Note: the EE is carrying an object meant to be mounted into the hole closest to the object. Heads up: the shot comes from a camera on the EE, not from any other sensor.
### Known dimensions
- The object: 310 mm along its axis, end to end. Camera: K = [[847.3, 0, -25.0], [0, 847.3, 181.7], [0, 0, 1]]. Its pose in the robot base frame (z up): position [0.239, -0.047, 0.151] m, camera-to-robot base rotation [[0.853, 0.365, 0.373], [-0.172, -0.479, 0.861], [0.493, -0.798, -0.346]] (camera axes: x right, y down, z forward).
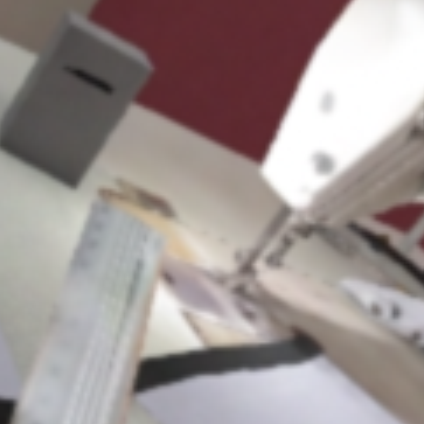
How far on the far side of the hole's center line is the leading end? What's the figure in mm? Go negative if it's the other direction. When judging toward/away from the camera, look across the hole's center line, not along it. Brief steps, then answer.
Leading end at (132,217), hole at (89,78)
Gap along the axis ≈ 203.3 mm
Pushed straight in, it lands at (90,72)
Its miss has a component of 5.6 px to the near side
Scale that way ≈ 1.69 px/mm
Offset = 5.6 / 1.69 = 3.3 mm
=> -3.3
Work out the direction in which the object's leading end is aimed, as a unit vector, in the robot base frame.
[0.36, 0.87, 0.33]
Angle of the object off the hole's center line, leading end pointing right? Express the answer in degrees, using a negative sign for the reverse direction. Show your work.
Leading end at (132,217)
50 mm back along its center line: (102,313)
If it were straight, that would be at (152,286)
The difference has a component of 55.5 px left
At about 3.38 px/mm, that's 55.5 / 3.38 = 16.4 mm
Its tail end leans asin(16.4 / 50) = 19° that way, so its leading end points right
=> 19
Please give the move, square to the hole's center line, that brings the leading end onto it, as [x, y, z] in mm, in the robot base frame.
[1.5, -0.4, -3.2]
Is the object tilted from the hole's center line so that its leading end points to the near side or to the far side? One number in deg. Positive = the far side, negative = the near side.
-8
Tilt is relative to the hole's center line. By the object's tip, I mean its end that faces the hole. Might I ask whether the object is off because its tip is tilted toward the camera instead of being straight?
Yes
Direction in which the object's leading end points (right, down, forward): [0.32, -0.55, 0.77]
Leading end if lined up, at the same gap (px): (130,226)
